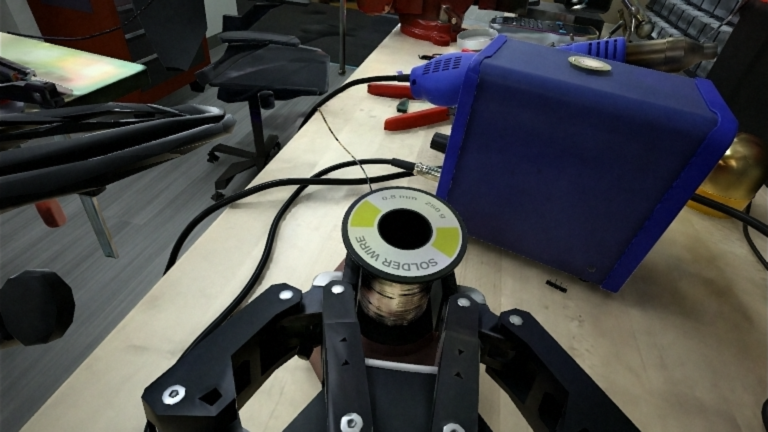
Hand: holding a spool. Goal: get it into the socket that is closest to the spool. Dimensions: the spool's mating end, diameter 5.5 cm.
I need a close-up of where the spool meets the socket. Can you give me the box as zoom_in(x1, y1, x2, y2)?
zoom_in(190, 40, 570, 420)
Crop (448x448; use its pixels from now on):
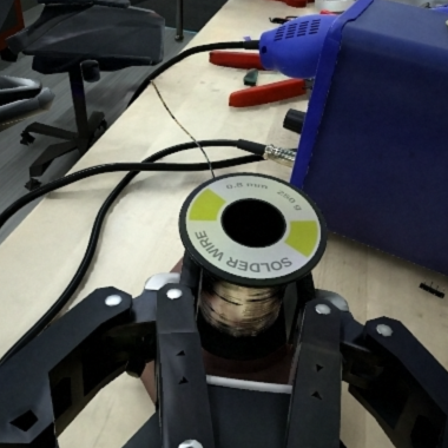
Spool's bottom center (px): [238, 303]
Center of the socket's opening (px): [236, 315]
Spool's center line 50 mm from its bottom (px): [252, 229]
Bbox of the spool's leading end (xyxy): [177, 254, 298, 361]
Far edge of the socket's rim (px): [244, 270]
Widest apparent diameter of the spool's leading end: 122 px
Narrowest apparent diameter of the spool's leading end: 105 px
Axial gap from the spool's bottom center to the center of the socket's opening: 5 mm
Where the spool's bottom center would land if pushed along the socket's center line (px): [237, 309]
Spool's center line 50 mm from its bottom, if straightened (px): [254, 220]
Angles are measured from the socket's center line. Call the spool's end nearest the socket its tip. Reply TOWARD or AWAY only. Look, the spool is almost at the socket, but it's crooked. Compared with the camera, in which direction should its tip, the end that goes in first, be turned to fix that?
TOWARD
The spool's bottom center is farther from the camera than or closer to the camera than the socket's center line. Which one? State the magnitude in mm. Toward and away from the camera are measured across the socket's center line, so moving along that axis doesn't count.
Farther, 3 mm
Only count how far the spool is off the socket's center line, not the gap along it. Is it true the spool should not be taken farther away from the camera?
Yes
